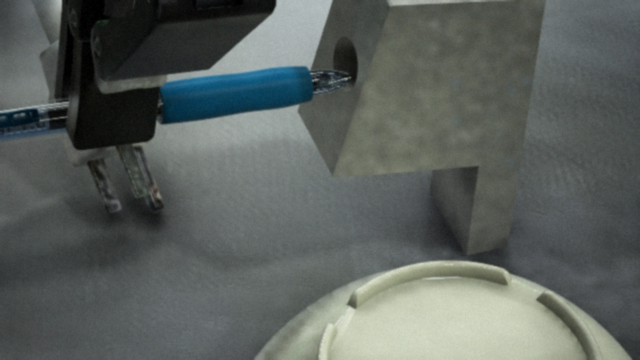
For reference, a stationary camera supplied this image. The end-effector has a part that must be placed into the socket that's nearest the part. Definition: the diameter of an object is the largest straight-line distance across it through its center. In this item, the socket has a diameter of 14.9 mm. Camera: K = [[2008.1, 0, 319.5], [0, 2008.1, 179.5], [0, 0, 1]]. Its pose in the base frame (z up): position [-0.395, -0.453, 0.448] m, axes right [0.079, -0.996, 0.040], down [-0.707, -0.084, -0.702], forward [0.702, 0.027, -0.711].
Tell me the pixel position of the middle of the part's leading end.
(348, 78)
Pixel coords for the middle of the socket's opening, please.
(345, 64)
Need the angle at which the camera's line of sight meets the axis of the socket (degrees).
64°
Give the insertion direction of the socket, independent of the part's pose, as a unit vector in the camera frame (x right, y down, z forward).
[0.90, -0.08, 0.43]
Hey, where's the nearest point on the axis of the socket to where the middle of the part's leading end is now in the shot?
(340, 64)
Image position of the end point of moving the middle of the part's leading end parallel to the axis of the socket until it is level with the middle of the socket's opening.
(353, 77)
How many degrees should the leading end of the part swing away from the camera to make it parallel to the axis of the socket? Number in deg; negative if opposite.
+5
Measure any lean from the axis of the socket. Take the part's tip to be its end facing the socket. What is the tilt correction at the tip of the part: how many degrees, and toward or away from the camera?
5° away from the camera
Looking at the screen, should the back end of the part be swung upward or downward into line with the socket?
upward
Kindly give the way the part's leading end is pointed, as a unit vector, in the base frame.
[0.42, -0.90, -0.11]
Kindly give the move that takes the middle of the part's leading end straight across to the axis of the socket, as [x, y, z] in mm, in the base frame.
[5.4, 2.7, -0.1]
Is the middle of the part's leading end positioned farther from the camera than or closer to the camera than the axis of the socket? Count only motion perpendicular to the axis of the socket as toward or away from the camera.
Closer
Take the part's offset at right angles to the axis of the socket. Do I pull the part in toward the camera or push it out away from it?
Push it out away from the camera, 5 mm.
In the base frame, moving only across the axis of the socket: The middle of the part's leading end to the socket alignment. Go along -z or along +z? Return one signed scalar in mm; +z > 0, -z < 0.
0
